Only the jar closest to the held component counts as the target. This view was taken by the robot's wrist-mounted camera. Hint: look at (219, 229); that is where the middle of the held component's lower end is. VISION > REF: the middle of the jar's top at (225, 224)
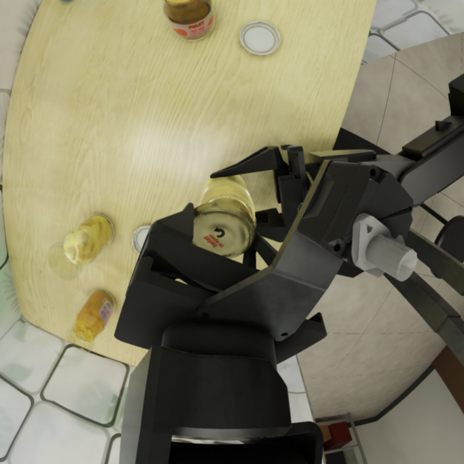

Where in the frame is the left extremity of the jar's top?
(195, 224)

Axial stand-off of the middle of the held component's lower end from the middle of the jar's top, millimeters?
12.1 mm

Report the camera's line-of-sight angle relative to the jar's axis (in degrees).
21.1 degrees

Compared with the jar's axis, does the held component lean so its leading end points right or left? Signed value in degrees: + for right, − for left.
1.6

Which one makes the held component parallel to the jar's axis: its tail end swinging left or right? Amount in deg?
right, 1.6 degrees

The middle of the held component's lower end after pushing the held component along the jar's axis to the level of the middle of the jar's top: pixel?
(219, 224)

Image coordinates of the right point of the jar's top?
(255, 225)

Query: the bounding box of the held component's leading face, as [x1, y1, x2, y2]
[184, 201, 254, 253]

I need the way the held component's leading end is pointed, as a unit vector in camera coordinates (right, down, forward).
[0.01, -0.68, 0.74]

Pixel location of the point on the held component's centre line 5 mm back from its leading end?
(219, 234)

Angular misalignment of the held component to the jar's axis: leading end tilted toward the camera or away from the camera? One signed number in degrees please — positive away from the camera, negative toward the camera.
-19.7

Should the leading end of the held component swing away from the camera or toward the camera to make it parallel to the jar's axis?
away

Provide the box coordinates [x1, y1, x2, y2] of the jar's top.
[195, 195, 255, 251]
